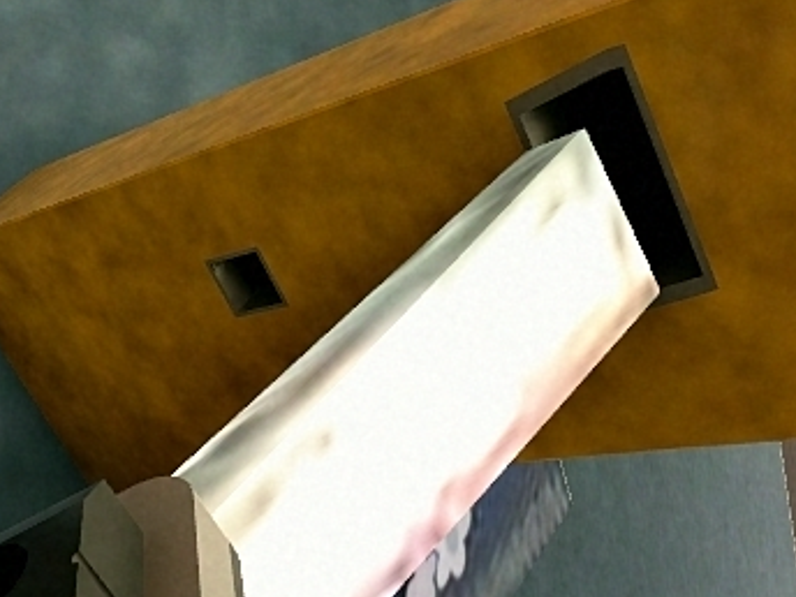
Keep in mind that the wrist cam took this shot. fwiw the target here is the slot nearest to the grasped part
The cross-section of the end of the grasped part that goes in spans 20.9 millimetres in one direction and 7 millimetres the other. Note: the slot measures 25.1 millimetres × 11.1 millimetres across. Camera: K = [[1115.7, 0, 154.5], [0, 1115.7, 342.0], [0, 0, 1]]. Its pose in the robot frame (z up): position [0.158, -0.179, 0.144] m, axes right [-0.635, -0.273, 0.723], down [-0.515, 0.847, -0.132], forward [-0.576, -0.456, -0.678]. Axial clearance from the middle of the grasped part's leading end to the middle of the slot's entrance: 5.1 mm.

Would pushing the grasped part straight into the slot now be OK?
No. Swing the grasped part's rear end 13° right and 18° towards the camera, pivoting on its leading end. Then guide it straight in.
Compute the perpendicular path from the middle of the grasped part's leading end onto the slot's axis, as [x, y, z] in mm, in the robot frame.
[-0.4, 0.2, 0.1]
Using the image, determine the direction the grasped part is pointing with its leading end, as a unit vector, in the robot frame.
[-0.31, -0.88, 0.37]
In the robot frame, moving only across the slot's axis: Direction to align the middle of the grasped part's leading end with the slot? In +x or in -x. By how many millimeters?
-x, 0.4 mm
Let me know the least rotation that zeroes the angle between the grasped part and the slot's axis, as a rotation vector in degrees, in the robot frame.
[20, -9, -5]
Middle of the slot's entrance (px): (610, 194)
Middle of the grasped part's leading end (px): (595, 214)
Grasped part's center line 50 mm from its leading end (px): (255, 566)
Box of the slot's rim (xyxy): [520, 67, 702, 305]
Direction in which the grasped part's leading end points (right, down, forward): [0.70, -0.63, 0.33]
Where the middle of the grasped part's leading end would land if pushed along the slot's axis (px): (608, 190)
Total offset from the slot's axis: 0.5 mm
